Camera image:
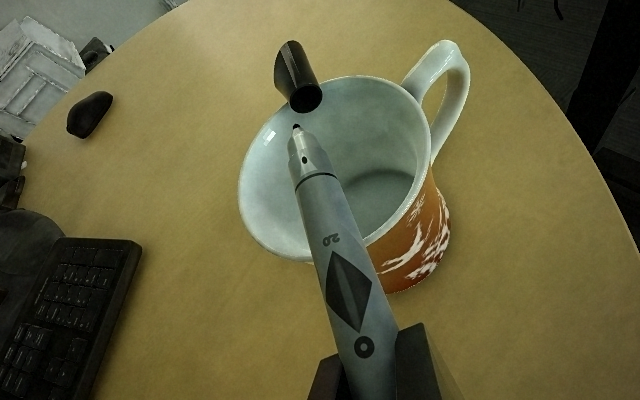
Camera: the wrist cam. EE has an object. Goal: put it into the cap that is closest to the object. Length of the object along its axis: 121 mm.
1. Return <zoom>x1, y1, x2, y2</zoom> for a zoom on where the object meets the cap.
<zoom>190, 30, 320, 160</zoom>
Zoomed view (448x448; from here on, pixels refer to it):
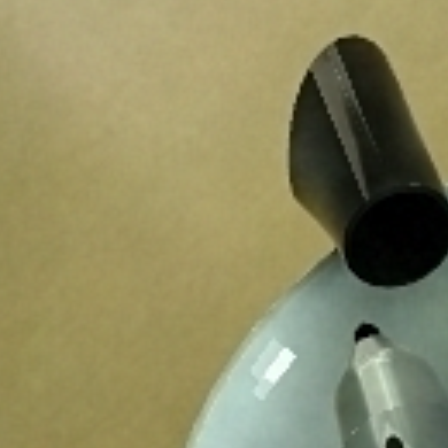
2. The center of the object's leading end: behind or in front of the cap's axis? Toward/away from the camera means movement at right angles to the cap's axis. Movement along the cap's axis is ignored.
In front
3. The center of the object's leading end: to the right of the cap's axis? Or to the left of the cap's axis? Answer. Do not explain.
Left
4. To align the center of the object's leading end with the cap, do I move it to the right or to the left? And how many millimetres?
Right, 8.5 mm
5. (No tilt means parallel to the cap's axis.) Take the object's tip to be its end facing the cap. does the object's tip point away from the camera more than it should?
yes
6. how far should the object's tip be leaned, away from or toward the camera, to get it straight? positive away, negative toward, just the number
-5°
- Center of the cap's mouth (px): [400, 238]
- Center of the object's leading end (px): [361, 320]
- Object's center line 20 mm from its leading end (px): [400, 433]
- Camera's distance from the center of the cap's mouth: 14.6 cm
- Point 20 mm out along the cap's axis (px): [444, 336]
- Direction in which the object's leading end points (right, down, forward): [-0.25, -0.76, 0.60]
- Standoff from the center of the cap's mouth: 20.3 mm
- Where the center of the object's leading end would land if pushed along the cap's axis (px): [322, 217]
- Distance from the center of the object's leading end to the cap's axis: 11.7 mm
